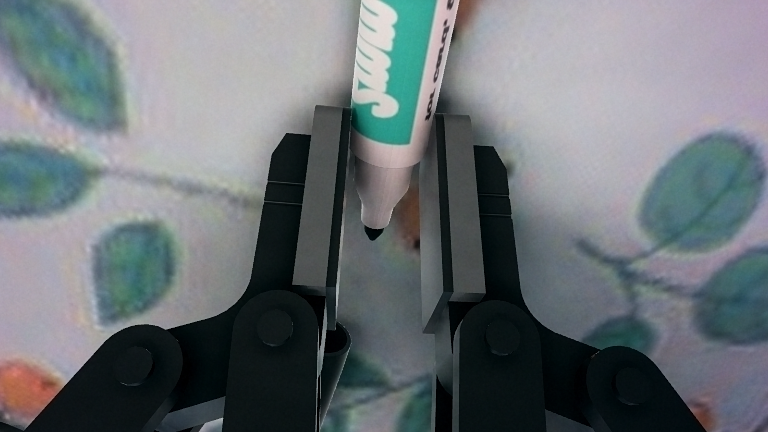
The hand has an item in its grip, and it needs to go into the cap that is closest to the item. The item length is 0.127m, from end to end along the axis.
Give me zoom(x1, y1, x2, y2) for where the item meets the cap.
zoom(140, 130, 440, 430)
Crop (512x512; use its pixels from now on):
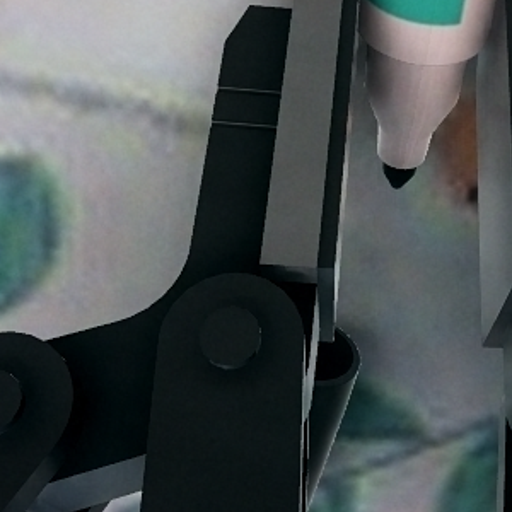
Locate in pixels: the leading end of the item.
(396, 184)
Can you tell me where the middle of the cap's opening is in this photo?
(311, 349)
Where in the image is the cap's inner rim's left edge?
(269, 336)
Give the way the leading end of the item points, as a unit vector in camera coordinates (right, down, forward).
[-0.13, 0.74, 0.66]
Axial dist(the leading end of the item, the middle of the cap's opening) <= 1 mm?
no
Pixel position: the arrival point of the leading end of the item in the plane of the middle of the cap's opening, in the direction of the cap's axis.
(344, 346)
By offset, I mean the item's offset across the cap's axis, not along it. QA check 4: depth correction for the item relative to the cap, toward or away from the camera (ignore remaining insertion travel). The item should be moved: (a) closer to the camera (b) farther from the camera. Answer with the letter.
a
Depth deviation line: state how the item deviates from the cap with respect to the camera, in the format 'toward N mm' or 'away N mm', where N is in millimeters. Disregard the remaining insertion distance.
away 3 mm
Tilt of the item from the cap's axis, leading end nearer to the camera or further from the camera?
further
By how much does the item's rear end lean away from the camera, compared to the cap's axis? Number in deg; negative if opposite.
-15
